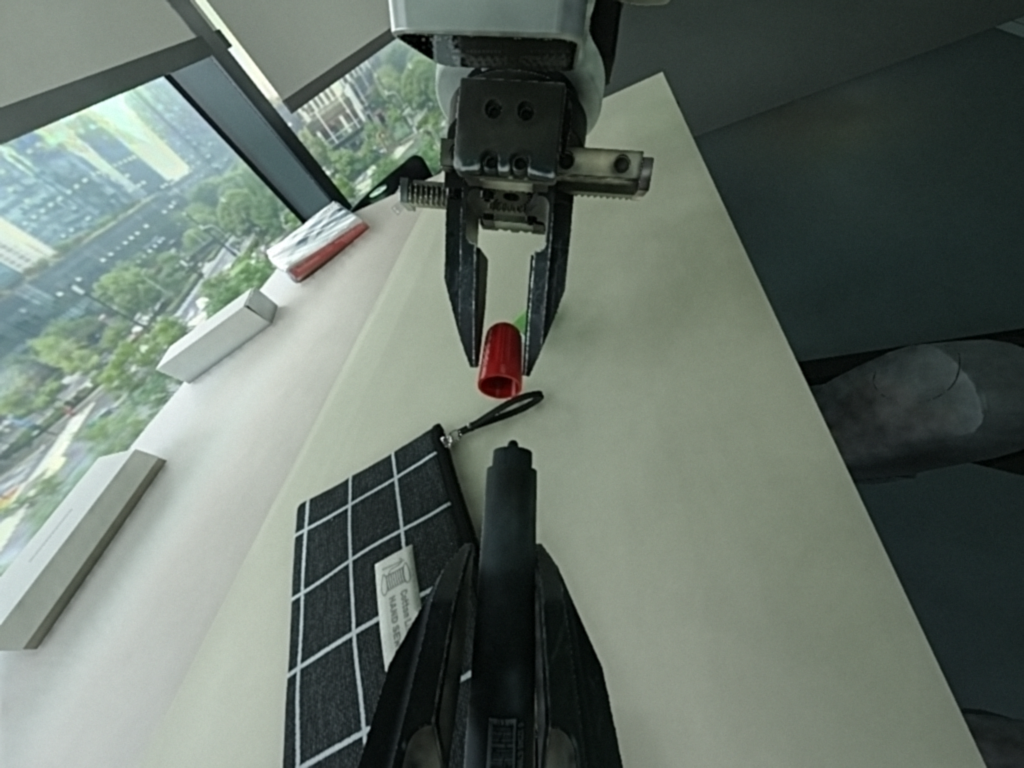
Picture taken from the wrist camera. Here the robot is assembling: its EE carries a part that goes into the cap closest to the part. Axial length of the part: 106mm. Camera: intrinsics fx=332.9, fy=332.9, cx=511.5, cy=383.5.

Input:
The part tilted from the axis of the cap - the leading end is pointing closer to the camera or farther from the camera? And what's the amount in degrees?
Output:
5° closer
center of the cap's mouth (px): [499, 387]
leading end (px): [513, 440]
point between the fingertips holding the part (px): [509, 544]
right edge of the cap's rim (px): [519, 388]
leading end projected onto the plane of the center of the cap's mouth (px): [515, 388]
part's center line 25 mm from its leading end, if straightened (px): [509, 505]
